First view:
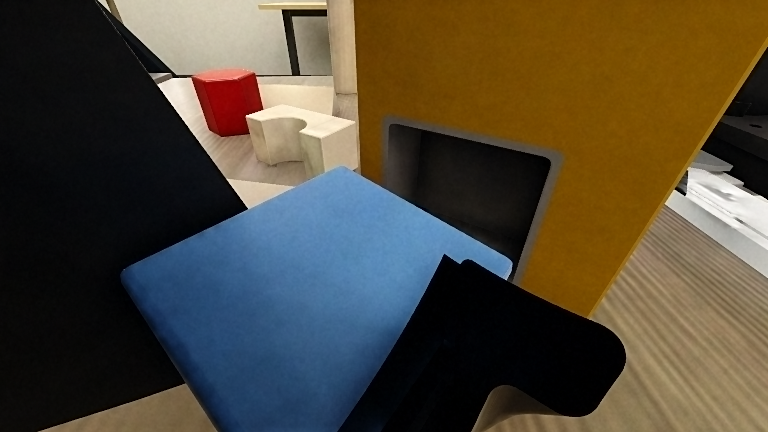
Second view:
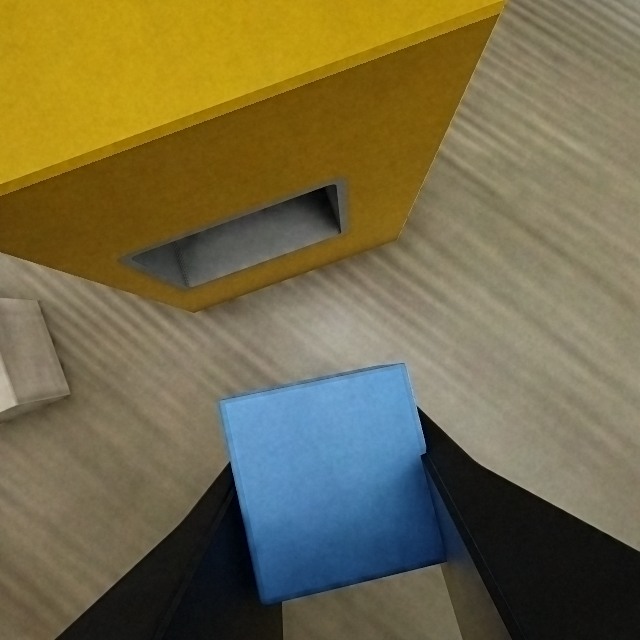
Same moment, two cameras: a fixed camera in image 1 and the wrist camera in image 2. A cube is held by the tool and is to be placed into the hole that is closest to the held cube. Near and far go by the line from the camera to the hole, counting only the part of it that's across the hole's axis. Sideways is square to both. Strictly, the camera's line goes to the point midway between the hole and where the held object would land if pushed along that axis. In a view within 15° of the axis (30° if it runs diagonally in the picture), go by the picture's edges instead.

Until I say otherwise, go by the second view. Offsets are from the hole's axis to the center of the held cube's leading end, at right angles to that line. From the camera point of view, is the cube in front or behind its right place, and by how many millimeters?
In front, 3.9 mm
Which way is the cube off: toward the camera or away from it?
Toward the camera, 3.9 mm.
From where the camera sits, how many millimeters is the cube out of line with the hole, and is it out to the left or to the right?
1.9 mm, to the right
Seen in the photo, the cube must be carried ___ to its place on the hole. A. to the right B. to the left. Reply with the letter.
B
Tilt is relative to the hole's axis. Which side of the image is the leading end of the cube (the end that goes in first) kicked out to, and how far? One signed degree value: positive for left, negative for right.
-8°
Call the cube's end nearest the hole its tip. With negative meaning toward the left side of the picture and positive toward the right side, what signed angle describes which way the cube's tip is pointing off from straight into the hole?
+8°
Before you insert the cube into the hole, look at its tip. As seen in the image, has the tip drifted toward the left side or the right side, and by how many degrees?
The right side, 8 degrees
